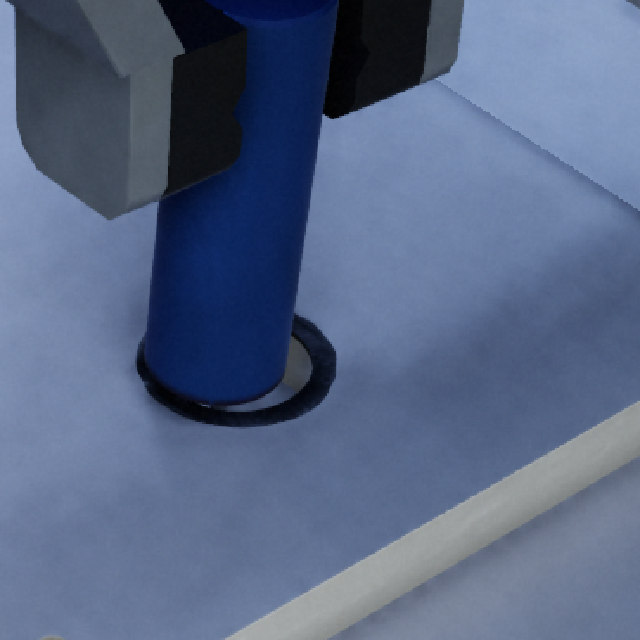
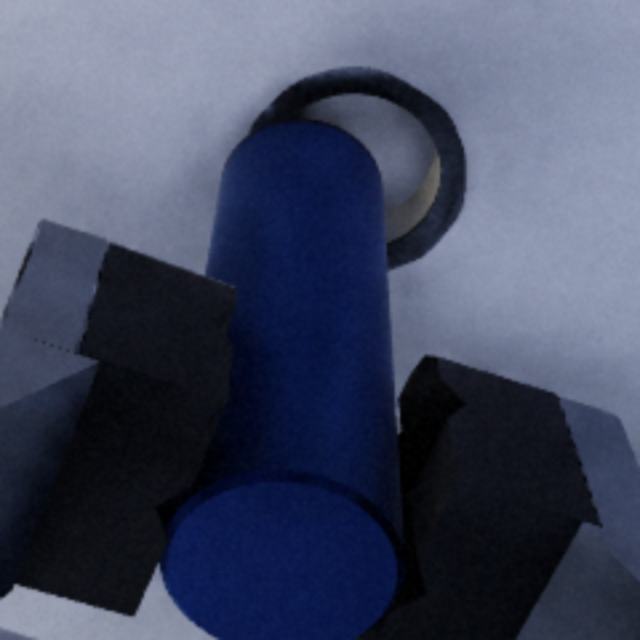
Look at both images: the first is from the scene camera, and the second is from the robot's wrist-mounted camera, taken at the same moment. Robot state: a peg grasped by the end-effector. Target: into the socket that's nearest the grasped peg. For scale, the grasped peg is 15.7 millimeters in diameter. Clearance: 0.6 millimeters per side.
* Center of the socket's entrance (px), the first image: (236, 362)
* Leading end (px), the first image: (214, 361)
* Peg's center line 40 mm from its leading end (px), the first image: (251, 56)
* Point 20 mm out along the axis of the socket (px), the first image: (241, 215)
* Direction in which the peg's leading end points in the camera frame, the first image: [-0.09, 0.68, 0.72]
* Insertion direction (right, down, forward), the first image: [-0.02, 0.71, 0.71]
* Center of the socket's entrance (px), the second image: (353, 175)
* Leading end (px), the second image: (301, 189)
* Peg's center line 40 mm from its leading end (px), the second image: (286, 472)
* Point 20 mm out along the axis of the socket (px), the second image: (354, 273)
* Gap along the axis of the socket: 4 mm
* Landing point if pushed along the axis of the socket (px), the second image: (302, 173)
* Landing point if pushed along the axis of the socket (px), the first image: (214, 386)
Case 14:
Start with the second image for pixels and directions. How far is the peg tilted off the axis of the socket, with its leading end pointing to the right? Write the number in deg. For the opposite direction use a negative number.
-0.6
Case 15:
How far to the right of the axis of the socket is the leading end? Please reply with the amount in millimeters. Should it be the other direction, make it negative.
-5
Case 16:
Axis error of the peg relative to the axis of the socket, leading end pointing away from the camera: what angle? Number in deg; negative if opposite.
-4.3
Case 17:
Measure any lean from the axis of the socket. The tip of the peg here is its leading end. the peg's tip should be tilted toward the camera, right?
no
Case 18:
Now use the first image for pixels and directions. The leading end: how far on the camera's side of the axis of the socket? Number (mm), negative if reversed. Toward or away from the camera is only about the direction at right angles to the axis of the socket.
4
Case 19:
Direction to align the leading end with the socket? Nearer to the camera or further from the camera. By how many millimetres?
Further, 4 mm
